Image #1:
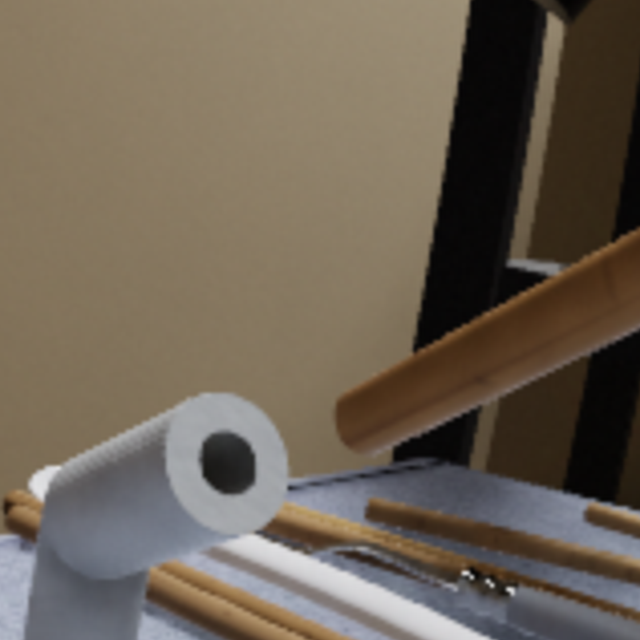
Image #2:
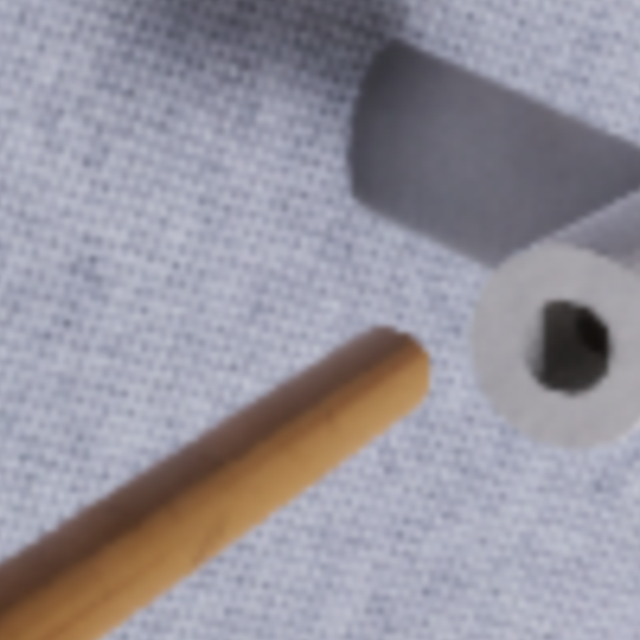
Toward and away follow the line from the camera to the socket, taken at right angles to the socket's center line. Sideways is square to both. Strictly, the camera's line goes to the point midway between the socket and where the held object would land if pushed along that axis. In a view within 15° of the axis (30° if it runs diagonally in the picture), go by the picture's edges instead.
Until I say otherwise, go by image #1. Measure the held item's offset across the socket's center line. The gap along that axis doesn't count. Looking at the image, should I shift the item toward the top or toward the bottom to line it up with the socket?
Shift it toward the top of the image.
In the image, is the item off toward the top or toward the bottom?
Bottom
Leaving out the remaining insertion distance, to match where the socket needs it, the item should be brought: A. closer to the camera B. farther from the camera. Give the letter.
B
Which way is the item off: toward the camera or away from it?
Toward the camera, 4.7 mm.
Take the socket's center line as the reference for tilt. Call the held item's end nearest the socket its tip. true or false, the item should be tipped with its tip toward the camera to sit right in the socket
false
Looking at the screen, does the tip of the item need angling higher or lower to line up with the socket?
Higher
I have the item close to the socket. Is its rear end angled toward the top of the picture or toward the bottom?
Top
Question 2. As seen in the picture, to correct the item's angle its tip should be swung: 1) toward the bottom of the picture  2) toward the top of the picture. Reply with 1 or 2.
2
